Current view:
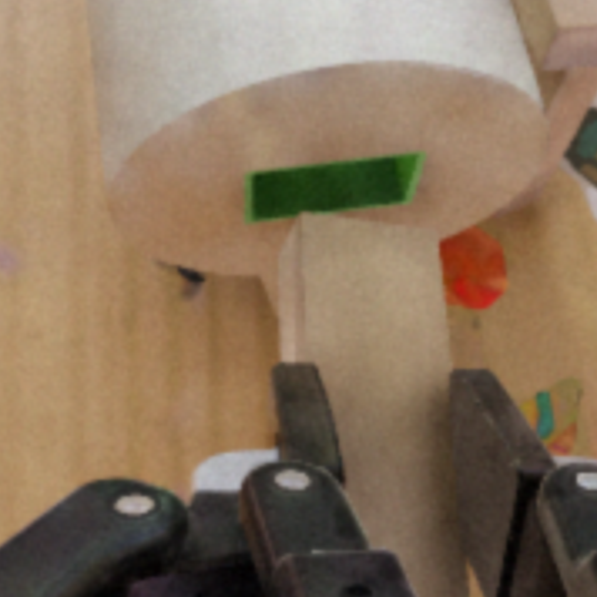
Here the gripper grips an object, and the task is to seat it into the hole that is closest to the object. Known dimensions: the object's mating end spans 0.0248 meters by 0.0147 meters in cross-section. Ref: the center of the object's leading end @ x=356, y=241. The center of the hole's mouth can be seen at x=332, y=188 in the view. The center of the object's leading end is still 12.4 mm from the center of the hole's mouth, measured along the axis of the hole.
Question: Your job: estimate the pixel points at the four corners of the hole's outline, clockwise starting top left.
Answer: x=252, y=174, x=418, y=154, x=404, y=202, x=252, y=221
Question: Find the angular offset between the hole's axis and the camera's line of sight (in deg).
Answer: 64°
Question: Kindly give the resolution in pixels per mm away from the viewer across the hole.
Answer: 2.4
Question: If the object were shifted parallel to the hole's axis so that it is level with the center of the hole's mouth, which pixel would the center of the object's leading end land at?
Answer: x=343, y=179
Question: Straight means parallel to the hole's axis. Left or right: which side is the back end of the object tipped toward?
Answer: Left
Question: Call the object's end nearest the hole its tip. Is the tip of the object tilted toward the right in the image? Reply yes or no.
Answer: yes
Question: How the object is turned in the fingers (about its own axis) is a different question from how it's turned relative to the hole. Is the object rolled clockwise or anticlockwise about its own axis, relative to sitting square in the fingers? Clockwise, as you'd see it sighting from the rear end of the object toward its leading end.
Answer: clockwise
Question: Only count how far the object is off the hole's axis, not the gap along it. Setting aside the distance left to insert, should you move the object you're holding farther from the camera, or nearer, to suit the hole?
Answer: Farther
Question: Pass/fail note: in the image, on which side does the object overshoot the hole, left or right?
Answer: Right
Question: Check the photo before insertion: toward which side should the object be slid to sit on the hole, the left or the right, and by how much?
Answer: The left, 2 mm
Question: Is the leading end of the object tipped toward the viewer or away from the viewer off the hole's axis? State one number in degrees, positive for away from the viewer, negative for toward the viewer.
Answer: 10
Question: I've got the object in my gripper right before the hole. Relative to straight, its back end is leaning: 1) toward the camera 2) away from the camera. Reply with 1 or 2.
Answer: 1
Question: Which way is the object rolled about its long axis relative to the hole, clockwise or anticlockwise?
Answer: clockwise
